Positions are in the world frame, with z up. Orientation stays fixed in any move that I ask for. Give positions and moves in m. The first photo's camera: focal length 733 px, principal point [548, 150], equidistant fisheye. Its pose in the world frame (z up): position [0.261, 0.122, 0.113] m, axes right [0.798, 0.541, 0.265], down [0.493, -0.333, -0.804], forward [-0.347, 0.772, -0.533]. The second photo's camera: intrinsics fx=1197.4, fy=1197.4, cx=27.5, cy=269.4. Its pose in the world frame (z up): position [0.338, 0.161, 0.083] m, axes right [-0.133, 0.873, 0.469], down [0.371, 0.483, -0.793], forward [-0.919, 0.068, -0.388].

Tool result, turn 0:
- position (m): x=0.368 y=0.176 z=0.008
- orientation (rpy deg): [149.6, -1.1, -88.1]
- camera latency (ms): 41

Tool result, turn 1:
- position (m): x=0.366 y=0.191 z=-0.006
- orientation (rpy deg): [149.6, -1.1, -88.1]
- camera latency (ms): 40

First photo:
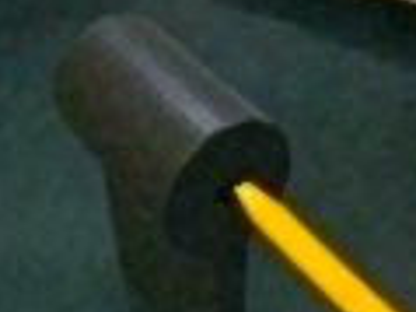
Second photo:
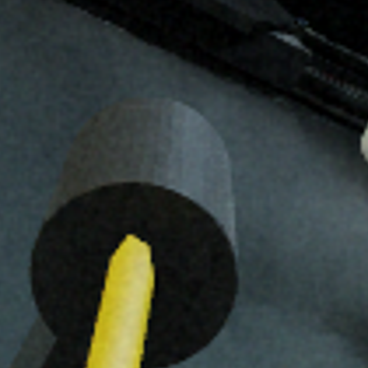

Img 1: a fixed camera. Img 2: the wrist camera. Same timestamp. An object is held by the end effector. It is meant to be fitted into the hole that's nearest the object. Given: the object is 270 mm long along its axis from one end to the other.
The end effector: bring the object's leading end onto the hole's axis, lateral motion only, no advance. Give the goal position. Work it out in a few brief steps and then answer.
Now at x=0.366 y=0.191 z=-0.006
Move by x=0.000 y=0.004 z=-0.009
x: 0.366 + 0.000 = 0.366
y: 0.191 + 0.004 = 0.195
z: -0.006 - 0.009 = -0.015
Answer: x=0.366 y=0.195 z=-0.015
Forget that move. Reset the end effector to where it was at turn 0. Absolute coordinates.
x=0.368 y=0.176 z=0.008
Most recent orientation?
[149.6, -1.1, -88.1]
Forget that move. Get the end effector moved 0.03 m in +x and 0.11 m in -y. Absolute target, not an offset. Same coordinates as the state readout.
x=0.396 y=0.081 z=-0.006
